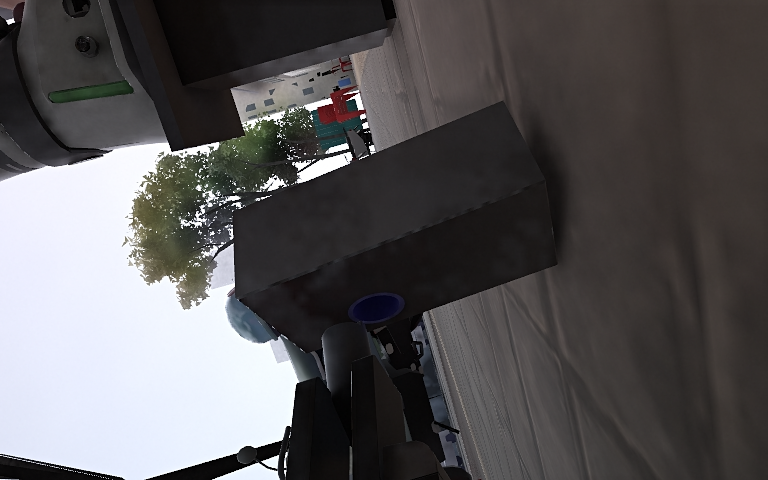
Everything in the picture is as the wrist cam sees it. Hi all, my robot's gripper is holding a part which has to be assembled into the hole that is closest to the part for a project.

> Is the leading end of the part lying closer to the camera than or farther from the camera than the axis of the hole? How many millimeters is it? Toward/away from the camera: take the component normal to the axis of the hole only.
4.1 mm closer

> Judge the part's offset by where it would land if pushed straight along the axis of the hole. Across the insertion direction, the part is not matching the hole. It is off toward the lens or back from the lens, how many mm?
Toward the lens, 4.1 mm.

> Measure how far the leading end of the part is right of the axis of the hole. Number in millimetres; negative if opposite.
-11.8

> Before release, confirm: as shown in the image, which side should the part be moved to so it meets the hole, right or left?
Right

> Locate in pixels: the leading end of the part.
(344, 329)

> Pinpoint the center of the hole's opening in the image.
(376, 308)

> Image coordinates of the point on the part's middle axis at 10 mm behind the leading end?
(348, 357)

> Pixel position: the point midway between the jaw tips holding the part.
(350, 393)

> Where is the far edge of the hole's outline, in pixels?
(378, 320)

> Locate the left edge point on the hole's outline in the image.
(352, 313)

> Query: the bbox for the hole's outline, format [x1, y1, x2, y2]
[352, 295, 399, 321]

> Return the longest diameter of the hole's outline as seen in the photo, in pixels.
48

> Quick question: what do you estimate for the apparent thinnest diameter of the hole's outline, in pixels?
24

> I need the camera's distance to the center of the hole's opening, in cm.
18.0 cm

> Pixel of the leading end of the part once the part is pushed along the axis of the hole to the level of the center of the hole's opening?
(340, 309)
